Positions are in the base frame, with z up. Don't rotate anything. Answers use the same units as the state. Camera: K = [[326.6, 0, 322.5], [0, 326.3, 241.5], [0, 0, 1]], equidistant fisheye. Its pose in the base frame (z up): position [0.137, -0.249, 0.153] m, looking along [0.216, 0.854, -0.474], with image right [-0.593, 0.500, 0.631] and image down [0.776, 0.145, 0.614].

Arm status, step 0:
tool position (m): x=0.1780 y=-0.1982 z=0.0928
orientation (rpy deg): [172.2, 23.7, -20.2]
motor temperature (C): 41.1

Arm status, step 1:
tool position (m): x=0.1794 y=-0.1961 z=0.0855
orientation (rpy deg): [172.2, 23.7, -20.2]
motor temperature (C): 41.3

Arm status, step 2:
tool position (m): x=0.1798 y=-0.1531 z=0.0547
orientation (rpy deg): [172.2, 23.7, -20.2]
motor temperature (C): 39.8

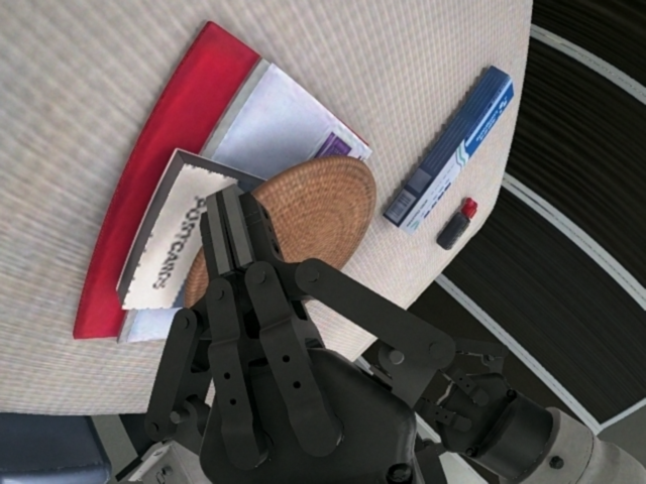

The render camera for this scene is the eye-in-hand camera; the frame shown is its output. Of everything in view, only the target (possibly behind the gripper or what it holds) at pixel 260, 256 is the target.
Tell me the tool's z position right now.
0.0547 m
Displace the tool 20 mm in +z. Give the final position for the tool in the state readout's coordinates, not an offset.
x=0.1798 y=-0.1531 z=0.0747
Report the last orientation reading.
[172.2, 23.7, -20.2]
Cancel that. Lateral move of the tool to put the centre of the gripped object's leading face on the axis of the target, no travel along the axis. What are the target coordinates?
x=0.1910 y=-0.1675 z=0.0547
